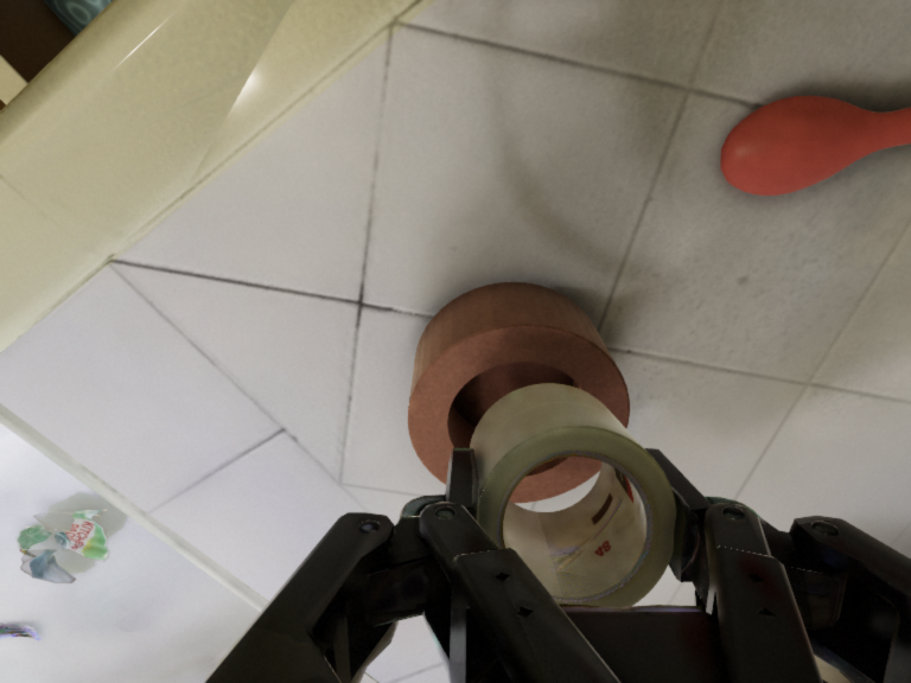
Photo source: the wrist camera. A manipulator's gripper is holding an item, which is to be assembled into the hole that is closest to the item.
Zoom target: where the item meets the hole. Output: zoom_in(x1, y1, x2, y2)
zoom_in(270, 200, 700, 630)
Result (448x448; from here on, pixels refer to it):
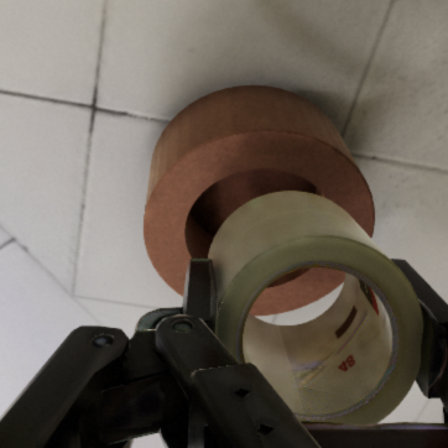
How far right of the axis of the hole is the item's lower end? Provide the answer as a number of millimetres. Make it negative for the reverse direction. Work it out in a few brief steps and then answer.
Leading end at (288, 271), hole at (258, 232)
Gap along the axis ≈ 24.2 mm
Pushed straight in, it lands at (277, 228)
Its miss has a component of 19.5 px right
Scale that way ≈ 2.61 px/mm
Offset = 19.5 / 2.61 = 7.5 mm
=> 7.5
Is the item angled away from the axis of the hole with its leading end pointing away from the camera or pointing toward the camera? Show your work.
If it were straight, the item would be seen about 42° from end-on
It's seen about 23° from end-on
Its back end leans 42 - 23 = 19° toward the camera, so its leading end points away from the camera
=> away
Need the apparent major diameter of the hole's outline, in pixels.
148 px
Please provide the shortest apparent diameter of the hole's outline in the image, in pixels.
119 px
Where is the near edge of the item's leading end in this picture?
(269, 192)
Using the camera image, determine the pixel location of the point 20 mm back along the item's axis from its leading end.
(298, 295)
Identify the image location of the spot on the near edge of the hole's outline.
(244, 170)
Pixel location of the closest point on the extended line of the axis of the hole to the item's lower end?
(267, 275)
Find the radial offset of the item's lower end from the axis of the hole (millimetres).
7.5 mm
